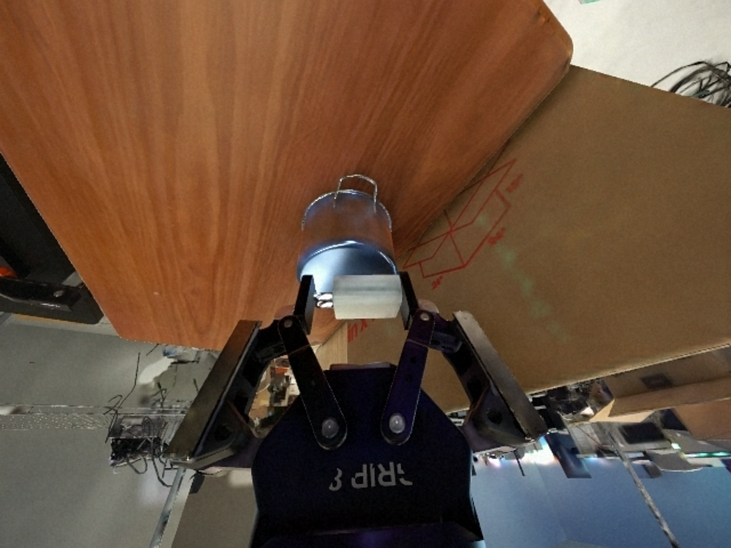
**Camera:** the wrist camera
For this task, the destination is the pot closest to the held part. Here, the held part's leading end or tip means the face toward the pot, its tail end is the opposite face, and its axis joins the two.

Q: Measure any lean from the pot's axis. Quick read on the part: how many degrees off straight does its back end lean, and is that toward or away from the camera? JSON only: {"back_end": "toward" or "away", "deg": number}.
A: {"back_end": "away", "deg": 6}

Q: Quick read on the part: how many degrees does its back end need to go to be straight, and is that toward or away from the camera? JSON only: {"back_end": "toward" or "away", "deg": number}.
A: {"back_end": "toward", "deg": 6}

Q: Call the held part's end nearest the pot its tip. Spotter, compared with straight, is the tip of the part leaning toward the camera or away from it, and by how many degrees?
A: Toward the camera, 6°

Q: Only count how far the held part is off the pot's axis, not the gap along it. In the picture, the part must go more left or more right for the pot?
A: More left

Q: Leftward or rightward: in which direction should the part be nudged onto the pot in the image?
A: Leftward

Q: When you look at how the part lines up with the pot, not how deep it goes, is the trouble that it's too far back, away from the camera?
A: No

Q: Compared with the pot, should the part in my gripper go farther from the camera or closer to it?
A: It should go farther from the camera.

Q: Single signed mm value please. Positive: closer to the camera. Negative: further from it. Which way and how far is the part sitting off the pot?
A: 15
